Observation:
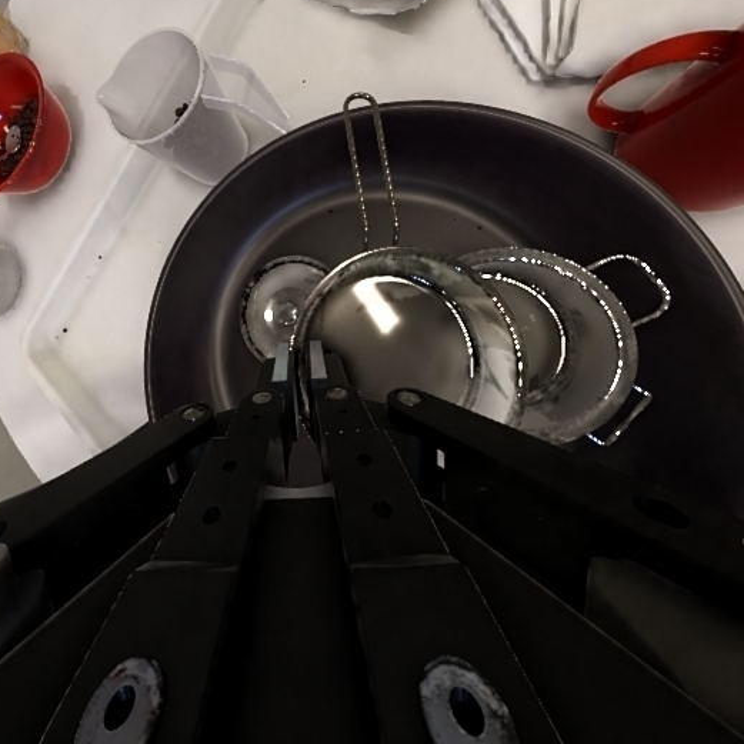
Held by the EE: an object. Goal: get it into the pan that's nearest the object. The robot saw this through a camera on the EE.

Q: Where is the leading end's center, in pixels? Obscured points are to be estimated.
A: (386, 357)
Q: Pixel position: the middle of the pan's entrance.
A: (367, 368)
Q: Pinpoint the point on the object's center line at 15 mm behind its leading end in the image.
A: (400, 361)
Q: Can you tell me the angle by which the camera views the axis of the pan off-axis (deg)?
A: 11
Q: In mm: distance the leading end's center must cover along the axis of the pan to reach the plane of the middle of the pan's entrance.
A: Hard to tell when looking along the axis: roughly 10 to 28 mm. A side view would settle it.
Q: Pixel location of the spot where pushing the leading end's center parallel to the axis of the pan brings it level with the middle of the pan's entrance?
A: (385, 351)
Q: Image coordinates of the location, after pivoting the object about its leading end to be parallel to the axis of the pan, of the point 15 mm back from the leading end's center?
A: (388, 362)
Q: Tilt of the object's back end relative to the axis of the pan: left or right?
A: Right
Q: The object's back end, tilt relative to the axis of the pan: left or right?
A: Right
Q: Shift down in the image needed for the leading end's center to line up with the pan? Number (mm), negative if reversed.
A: +9.6
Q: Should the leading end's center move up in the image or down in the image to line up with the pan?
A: Down
